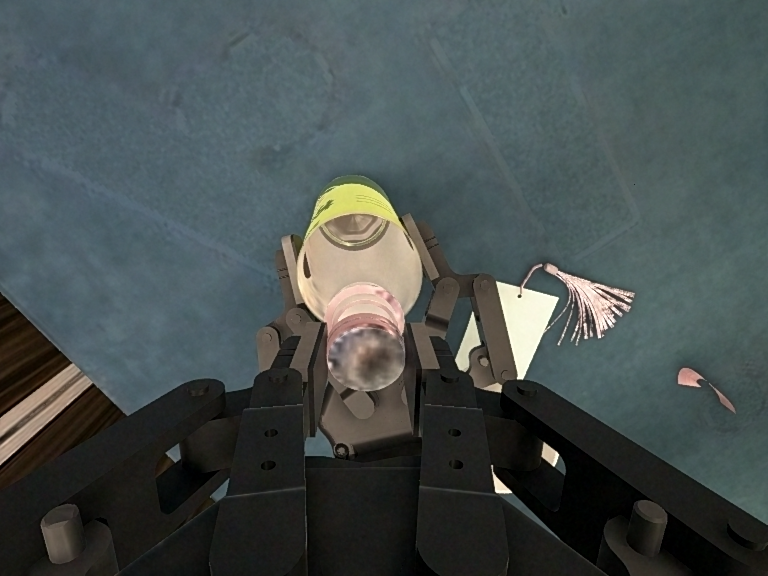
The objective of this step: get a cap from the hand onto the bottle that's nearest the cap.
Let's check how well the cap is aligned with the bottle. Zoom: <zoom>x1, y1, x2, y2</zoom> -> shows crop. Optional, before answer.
<zoom>280, 290, 420, 430</zoom>
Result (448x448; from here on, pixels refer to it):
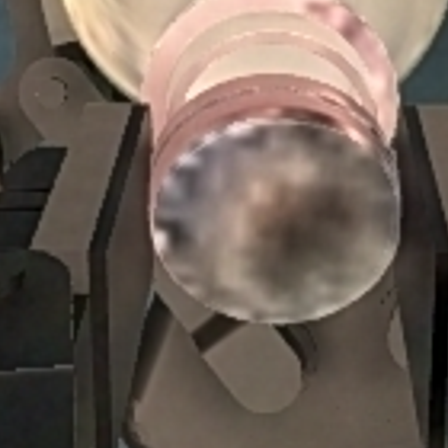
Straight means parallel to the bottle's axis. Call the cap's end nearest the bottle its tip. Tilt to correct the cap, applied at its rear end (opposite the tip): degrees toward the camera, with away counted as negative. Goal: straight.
5.1°
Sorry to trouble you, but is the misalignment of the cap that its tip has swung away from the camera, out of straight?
No
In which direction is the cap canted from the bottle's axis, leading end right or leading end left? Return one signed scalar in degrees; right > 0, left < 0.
-0.3
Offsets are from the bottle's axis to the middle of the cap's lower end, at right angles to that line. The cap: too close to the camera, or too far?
Too far
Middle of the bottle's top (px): (272, 131)
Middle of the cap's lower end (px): (273, 182)
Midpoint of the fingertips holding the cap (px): (273, 209)
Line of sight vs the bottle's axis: 24.8 deg
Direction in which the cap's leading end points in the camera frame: [-0.03, -0.41, 0.91]
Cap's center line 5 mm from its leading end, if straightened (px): (272, 203)
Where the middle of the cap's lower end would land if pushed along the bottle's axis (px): (273, 161)
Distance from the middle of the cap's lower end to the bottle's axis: 3.9 mm
